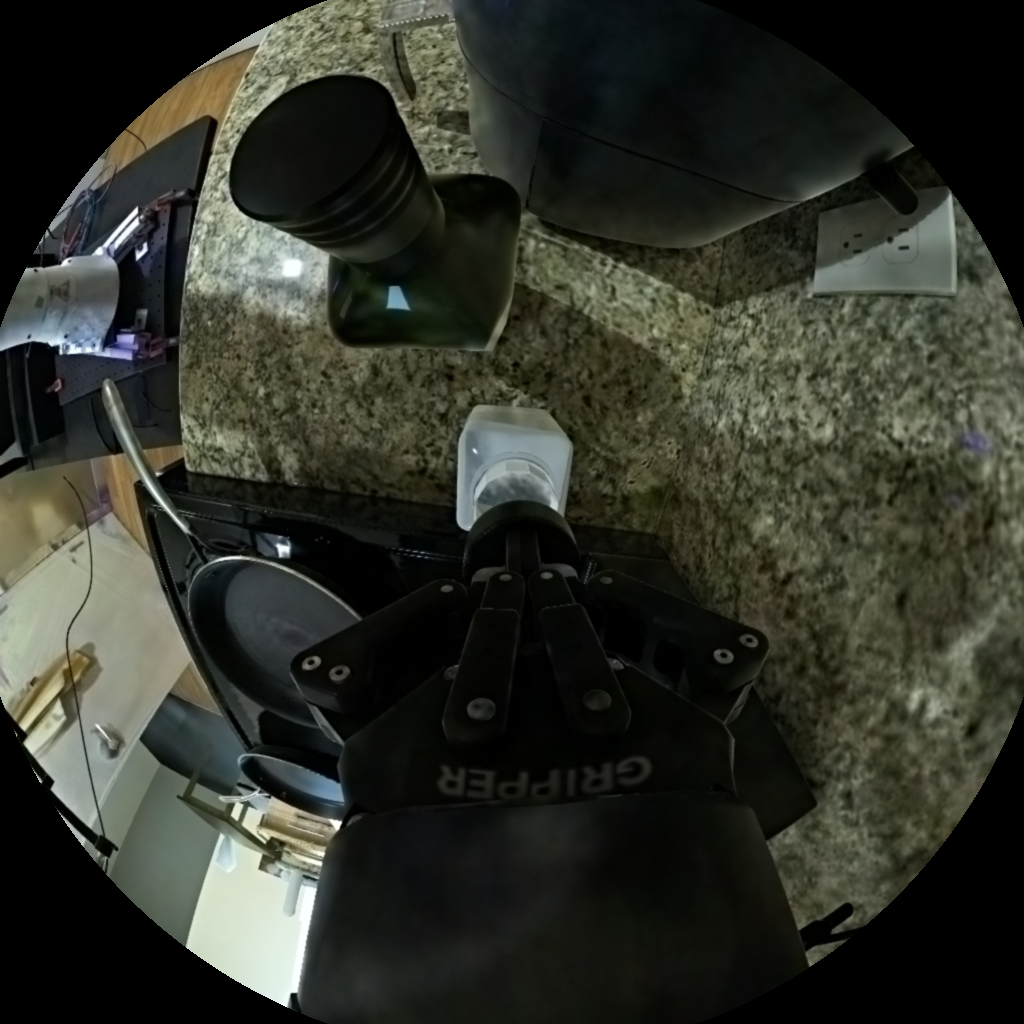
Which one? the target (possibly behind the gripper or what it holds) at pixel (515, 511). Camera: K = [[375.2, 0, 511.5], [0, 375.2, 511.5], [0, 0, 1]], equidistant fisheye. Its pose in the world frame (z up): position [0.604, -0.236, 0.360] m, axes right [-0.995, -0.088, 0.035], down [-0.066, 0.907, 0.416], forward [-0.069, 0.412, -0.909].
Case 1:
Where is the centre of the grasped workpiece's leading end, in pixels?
(519, 549)

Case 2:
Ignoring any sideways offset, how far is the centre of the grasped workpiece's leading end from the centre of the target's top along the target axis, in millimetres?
31.0 mm

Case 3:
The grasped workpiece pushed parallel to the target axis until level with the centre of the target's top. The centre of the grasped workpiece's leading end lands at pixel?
(517, 522)

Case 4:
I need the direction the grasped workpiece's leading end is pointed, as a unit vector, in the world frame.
[0.02, 0.00, -1.00]

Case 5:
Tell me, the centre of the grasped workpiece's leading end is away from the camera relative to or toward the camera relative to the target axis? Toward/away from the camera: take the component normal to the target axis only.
Away

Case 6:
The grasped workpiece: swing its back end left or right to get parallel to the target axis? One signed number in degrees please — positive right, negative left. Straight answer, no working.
-0.9

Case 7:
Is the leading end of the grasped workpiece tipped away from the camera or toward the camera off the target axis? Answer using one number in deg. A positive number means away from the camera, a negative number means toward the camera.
-0.4

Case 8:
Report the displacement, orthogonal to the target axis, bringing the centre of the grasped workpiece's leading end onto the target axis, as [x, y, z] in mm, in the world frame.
[1.5, -7.3, 0.0]
